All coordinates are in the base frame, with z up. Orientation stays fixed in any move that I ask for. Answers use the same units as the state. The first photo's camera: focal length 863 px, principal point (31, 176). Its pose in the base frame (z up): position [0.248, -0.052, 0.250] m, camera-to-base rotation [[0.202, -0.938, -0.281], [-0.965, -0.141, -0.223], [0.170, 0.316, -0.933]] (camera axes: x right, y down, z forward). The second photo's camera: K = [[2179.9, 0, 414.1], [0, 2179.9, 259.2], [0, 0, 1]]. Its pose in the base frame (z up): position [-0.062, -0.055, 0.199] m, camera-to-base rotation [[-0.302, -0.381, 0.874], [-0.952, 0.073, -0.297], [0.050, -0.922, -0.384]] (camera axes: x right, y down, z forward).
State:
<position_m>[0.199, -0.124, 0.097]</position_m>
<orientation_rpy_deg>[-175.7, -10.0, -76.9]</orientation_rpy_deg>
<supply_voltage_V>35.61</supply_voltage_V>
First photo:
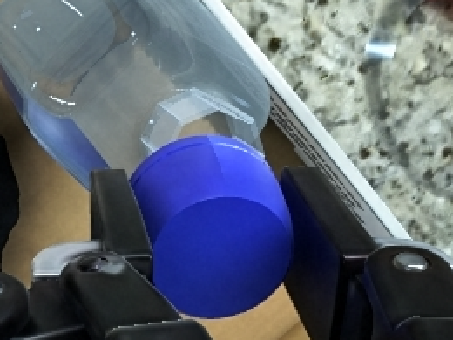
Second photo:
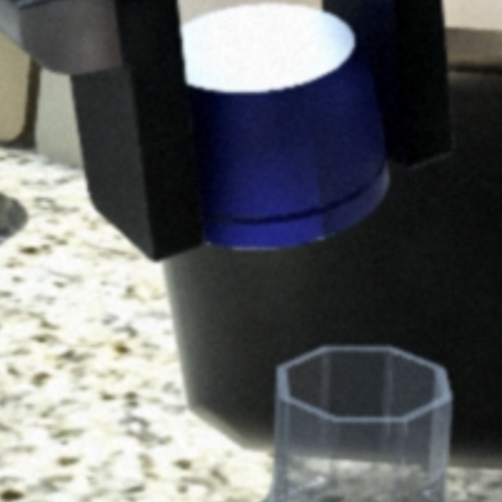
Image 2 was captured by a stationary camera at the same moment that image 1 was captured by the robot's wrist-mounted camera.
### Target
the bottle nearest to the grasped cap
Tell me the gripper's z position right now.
0.097 m

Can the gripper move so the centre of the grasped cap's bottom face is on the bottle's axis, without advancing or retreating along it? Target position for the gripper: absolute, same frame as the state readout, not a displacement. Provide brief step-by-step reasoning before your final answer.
Now at [0.199, -0.124, 0.097]
Move by [0.003, -0.015, 0.000]
x: 0.199 + 0.003 = 0.202
y: -0.124 - 0.015 = -0.139
z: 0.097 + 0.000 = 0.097
=> [0.202, -0.139, 0.097]

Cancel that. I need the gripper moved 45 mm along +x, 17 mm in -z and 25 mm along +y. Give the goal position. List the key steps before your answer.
Now at [0.199, -0.124, 0.097]
Move by [0.045, 0.025, -0.017]
x: 0.199 + 0.045 = 0.244
y: -0.124 + 0.025 = -0.099
z: 0.097 - 0.017 = 0.080
=> [0.244, -0.099, 0.080]
